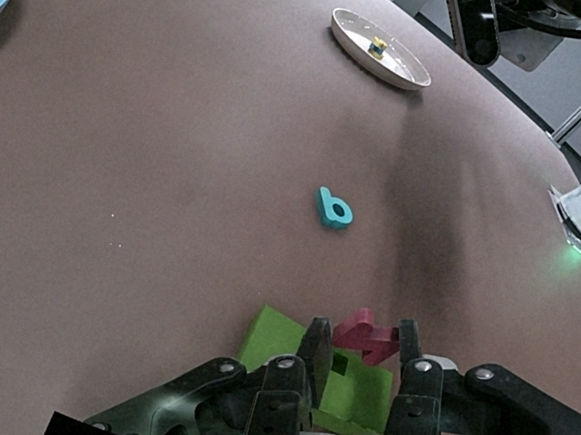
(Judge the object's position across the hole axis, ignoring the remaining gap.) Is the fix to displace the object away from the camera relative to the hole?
Yes
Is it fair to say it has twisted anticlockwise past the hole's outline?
Yes
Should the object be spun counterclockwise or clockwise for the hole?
Clockwise
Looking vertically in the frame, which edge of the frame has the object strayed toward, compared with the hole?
The bottom edge
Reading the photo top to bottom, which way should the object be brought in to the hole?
Toward the top
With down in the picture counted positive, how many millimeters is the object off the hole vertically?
5.3 mm
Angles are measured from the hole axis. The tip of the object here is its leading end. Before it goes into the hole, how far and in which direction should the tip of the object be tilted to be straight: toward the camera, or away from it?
9.5° away from the camera
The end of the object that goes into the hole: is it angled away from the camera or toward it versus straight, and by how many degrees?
Toward the camera, 9.5°
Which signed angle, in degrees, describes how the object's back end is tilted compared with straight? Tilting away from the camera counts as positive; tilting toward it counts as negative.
+9.5°
